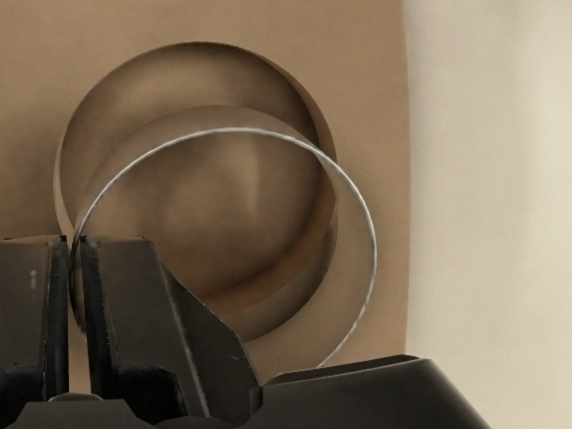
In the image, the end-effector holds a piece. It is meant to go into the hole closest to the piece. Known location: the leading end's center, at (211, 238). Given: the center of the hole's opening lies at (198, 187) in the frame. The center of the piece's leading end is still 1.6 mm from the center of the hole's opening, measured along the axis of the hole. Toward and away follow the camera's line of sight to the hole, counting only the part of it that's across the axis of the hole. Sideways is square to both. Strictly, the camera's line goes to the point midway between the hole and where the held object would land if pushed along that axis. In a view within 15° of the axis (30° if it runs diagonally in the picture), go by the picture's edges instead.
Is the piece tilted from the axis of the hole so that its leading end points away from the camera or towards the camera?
towards
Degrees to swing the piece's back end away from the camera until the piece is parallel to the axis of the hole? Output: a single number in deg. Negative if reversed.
-3
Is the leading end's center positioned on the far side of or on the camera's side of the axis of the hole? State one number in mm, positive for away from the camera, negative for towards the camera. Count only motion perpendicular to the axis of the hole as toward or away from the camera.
9.0
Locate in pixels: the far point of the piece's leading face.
(254, 342)
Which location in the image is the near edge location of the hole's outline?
(144, 52)
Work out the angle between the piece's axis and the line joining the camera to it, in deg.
24
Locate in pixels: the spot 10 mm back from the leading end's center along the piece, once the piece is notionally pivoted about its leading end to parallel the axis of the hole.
(219, 258)
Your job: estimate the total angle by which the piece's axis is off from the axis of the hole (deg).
3
